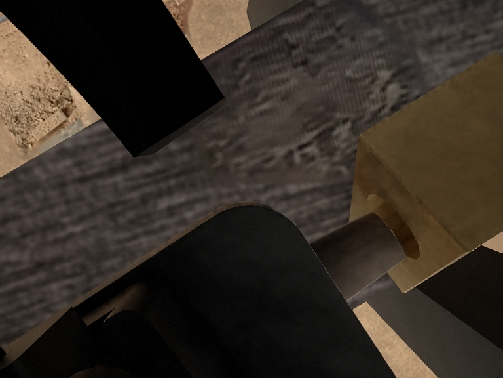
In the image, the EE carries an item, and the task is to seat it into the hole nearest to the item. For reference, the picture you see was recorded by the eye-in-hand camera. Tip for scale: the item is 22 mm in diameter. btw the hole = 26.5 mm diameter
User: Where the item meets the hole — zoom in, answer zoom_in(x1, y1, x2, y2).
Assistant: zoom_in(300, 130, 500, 330)
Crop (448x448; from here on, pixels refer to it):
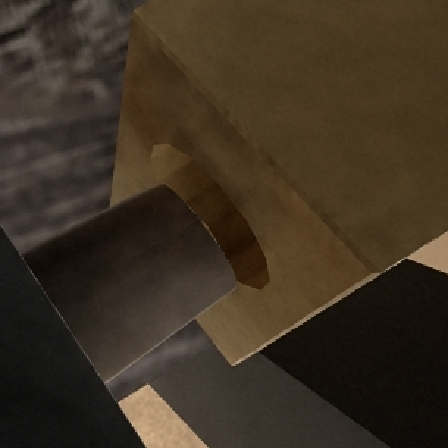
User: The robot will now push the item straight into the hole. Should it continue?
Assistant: No. Tilt the item's rear end 6 degrees nearer to the camera, pivoting on its leading end. Move the item 7.5 mm further from the camera. Then guide it straight in.
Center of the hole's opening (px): (205,215)
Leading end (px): (207,226)
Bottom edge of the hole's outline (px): (262,289)
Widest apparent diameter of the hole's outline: 179 px
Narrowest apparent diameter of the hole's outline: 53 px
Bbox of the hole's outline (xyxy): [151, 144, 269, 289]
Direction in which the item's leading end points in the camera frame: [0.83, -0.55, -0.09]
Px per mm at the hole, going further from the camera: 2.0
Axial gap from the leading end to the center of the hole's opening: 3.1 mm
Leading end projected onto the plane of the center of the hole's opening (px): (226,215)
